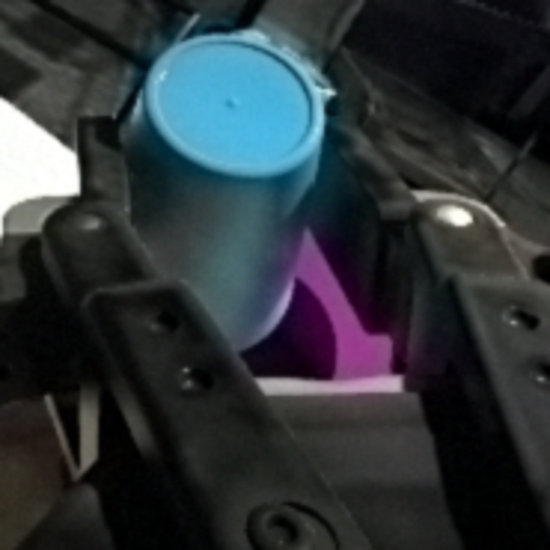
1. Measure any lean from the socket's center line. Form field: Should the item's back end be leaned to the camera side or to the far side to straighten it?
The back end should be leaned 2° to the far side.
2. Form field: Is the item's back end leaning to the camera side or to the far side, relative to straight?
The back end leans 2° to the camera side.
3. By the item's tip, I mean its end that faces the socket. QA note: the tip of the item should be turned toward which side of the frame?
Right
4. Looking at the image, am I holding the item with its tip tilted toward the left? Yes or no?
Yes
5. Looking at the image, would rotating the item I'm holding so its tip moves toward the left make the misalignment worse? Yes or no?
Yes
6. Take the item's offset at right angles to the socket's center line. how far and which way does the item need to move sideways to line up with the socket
9 mm right
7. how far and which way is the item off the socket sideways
9 mm left
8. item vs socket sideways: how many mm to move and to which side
9 mm, right
